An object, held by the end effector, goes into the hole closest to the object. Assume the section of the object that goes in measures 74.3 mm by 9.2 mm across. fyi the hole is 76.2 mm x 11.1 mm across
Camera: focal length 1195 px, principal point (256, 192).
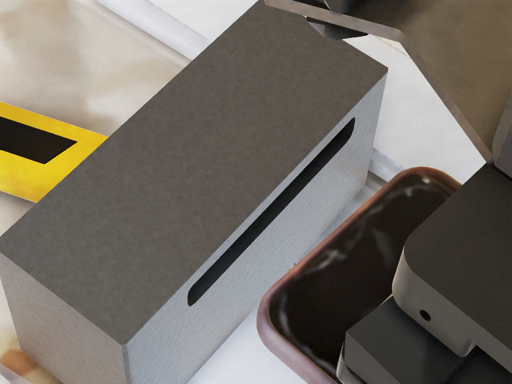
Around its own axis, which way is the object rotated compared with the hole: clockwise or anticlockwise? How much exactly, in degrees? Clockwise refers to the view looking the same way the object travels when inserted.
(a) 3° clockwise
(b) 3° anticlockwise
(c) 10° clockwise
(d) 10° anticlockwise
a

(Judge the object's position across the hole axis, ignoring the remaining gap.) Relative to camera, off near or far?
Near

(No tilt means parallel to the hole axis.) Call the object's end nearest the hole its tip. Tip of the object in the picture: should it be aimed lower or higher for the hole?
lower

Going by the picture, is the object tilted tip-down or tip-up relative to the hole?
tip-up

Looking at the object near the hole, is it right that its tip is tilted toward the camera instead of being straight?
No

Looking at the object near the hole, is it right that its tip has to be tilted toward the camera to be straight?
Yes

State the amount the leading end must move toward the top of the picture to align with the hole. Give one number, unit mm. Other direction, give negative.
-2.9
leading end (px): (332, 235)
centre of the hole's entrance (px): (275, 208)
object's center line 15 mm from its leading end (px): (375, 268)
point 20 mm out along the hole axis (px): (332, 247)
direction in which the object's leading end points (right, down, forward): [-0.73, -0.59, 0.35]
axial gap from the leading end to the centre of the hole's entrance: 20.1 mm
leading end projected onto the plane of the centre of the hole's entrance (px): (273, 195)
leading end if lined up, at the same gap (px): (332, 248)
